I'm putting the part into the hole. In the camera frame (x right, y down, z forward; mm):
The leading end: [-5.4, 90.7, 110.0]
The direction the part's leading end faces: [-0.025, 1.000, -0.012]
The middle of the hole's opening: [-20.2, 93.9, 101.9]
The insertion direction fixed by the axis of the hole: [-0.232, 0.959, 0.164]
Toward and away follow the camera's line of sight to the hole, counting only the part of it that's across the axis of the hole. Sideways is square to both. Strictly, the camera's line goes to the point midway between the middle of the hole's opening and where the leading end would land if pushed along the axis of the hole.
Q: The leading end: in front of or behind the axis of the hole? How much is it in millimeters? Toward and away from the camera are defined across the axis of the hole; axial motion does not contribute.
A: behind, 10 mm
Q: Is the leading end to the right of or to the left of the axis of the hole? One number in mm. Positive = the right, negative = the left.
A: 13
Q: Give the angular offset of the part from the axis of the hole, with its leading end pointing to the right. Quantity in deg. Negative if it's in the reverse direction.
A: 13
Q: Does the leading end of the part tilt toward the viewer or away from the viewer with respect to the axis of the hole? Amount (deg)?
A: toward, 9 degrees
